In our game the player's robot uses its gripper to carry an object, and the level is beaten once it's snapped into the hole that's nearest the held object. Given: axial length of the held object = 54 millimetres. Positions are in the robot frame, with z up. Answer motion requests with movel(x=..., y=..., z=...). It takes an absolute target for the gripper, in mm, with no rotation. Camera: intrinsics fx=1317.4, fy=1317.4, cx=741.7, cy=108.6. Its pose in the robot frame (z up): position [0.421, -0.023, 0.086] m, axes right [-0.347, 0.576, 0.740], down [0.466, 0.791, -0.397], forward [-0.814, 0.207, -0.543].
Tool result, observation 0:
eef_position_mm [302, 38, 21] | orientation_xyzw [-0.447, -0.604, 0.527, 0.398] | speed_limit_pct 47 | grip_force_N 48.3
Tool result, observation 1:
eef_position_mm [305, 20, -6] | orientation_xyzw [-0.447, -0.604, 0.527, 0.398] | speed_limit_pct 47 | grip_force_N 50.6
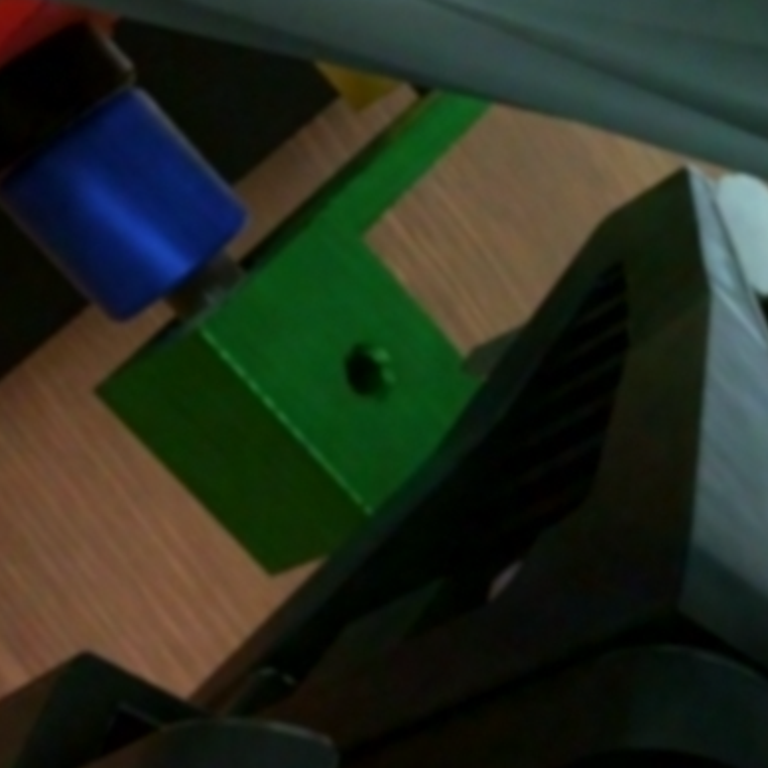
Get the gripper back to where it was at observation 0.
movel(x=302, y=38, z=21)
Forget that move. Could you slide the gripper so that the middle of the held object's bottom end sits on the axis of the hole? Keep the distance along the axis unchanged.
movel(x=311, y=13, z=-6)
